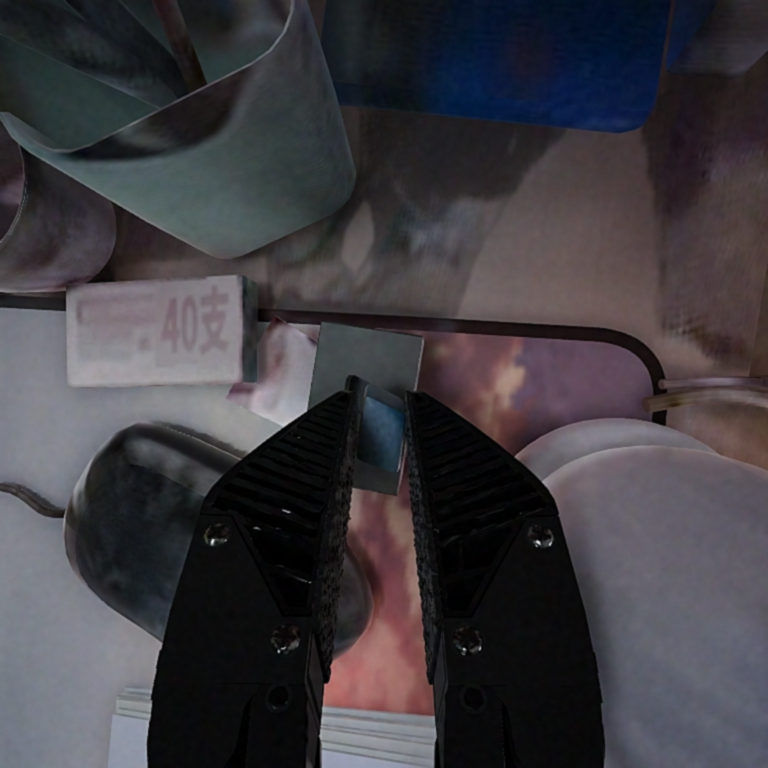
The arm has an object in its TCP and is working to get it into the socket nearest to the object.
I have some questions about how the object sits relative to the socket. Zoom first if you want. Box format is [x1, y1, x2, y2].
[280, 330, 470, 520]
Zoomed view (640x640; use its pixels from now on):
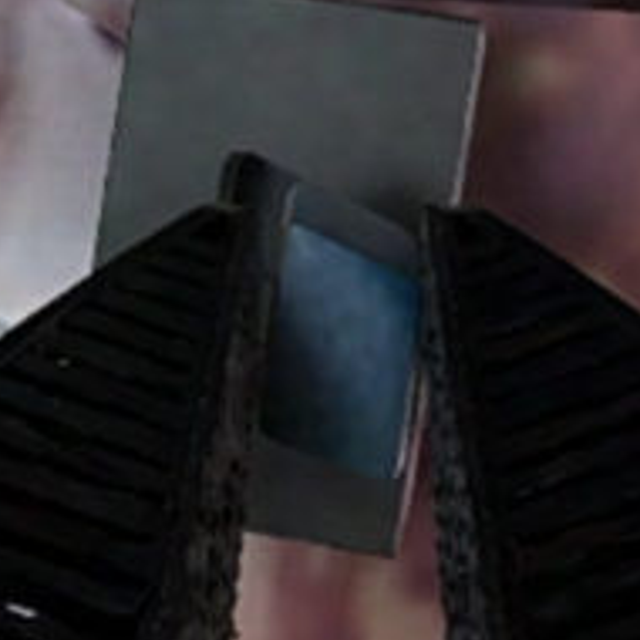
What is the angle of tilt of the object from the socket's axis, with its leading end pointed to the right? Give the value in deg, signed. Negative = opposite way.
-5
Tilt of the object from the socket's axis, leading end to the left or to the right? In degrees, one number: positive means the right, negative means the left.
-5
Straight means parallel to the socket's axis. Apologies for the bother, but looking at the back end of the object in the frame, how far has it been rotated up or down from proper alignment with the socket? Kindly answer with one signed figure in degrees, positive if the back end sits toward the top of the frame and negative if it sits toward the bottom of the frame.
-13°
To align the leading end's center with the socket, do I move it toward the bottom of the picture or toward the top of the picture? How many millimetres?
0.3 mm down
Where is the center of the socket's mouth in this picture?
(288, 288)
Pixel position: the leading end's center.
(345, 298)
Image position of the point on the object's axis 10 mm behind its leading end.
(343, 334)
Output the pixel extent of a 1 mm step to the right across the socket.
10.2
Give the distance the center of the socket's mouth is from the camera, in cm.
16.1 cm
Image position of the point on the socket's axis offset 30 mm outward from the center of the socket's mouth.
(239, 315)
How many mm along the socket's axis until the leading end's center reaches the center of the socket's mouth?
Can't tell exactly from nearly end-on: roughly 9 to 26 mm. A side view would help.
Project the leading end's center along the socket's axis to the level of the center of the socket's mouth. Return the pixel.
(360, 286)
